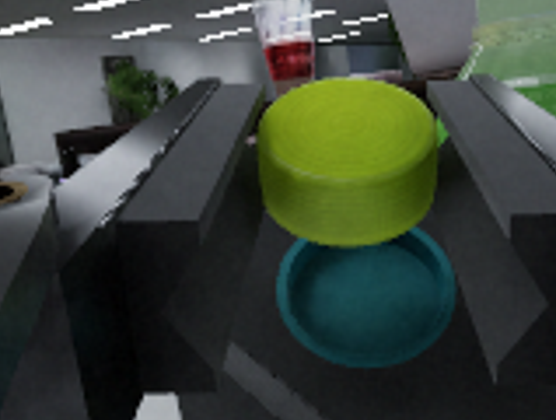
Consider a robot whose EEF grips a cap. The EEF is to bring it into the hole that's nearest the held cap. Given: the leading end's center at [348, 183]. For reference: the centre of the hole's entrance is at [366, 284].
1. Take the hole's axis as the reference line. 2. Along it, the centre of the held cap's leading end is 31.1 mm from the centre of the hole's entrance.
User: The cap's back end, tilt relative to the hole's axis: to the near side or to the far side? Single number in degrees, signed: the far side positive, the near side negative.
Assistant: +8
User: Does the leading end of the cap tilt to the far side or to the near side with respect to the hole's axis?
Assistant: near side
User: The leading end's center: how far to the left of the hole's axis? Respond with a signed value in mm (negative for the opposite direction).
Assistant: +3.7
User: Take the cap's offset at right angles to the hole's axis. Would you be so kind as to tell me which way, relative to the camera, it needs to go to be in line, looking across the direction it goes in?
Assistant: Toward the camera
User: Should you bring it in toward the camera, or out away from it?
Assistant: In toward the camera
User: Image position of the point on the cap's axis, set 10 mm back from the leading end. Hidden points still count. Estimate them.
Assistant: [347, 137]
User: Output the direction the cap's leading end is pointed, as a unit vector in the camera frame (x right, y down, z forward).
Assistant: [0.01, 0.72, 0.69]
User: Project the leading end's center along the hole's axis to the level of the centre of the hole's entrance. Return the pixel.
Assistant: [348, 277]
